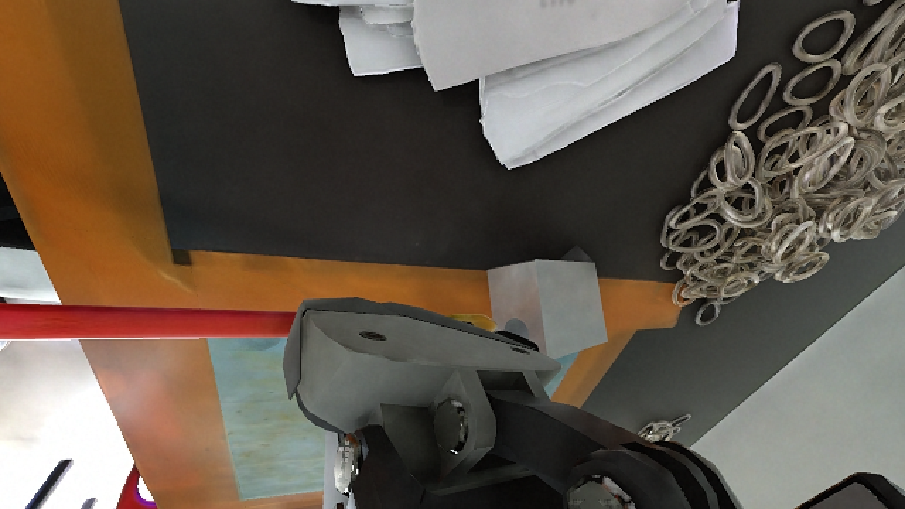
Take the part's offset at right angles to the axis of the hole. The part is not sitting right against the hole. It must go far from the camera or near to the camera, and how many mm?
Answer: Near to the camera, by 2.7 mm.
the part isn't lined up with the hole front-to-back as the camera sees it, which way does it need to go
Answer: forward, toward the camera
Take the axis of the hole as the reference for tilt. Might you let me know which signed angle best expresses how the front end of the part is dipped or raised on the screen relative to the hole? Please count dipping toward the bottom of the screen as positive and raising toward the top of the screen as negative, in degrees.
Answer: +6°
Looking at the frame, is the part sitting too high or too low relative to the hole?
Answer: Too high
